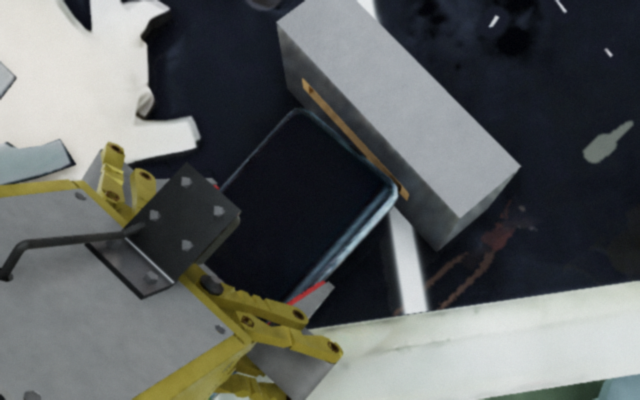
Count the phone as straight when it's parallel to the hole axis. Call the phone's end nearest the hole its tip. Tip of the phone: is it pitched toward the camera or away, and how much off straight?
Toward, 3°
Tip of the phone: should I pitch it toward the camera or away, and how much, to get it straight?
Away, 3°
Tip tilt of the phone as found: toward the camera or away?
As found, the tip is tilted 3° toward the camera.
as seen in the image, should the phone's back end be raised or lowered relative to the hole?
it should be raised.
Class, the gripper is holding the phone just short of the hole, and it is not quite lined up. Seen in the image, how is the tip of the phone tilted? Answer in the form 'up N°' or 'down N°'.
up 9°
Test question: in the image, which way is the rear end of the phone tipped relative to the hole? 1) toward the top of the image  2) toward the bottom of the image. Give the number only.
2
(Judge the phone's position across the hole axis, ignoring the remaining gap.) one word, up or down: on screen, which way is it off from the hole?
down
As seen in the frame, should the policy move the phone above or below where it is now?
Above
